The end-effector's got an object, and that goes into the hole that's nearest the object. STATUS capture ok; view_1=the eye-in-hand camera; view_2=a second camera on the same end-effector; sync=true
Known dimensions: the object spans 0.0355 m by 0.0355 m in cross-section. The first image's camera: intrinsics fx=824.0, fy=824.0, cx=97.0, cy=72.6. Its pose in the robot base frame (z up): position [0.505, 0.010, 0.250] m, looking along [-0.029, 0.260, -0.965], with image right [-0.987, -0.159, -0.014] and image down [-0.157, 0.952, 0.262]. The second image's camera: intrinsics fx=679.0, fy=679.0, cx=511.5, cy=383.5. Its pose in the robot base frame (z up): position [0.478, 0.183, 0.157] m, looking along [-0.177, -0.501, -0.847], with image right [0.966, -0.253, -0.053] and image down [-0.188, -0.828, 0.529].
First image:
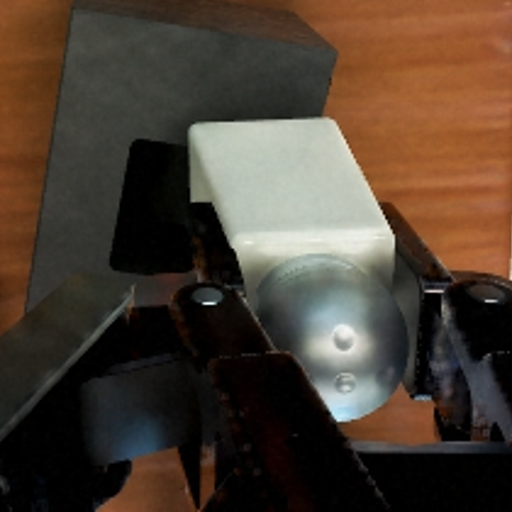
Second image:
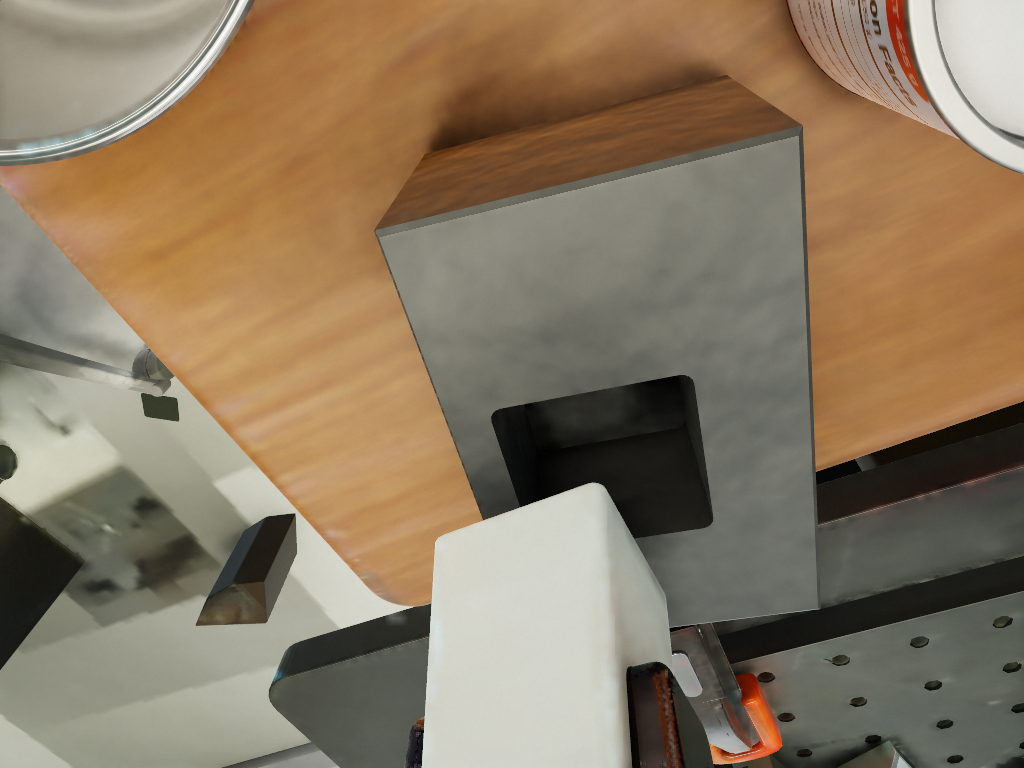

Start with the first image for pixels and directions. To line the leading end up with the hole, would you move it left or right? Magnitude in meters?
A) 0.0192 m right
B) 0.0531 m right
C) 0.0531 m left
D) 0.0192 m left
D

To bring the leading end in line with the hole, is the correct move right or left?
left

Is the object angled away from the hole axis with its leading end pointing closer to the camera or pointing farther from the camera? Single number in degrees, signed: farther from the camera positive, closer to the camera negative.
+1

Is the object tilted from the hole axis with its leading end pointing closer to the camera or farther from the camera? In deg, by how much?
1 degree farther

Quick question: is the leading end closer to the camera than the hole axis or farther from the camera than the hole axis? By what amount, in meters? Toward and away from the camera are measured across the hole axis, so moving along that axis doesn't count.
0.0060 m closer

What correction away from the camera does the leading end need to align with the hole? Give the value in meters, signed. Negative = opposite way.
+0.0060

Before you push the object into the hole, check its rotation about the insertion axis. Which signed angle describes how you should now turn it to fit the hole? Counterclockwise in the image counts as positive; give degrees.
-12°

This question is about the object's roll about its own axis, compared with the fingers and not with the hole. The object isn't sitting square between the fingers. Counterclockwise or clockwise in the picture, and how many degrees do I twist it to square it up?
Clockwise, 2°

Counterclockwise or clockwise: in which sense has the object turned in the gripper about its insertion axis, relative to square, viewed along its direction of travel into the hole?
Counterclockwise
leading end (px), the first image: (261, 187)
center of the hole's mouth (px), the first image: (191, 216)
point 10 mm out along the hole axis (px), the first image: (194, 233)
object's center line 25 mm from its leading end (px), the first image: (280, 231)
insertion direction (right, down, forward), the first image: [0.01, -0.26, 0.97]
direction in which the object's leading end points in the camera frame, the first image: [0.03, -0.25, 0.97]
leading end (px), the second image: (552, 567)
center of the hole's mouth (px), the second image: (606, 471)
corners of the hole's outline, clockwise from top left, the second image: (487, 411), (692, 372), (714, 526), (535, 553)
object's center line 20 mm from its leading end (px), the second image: (555, 654)
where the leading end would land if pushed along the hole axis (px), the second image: (552, 534)
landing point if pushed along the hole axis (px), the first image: (255, 173)
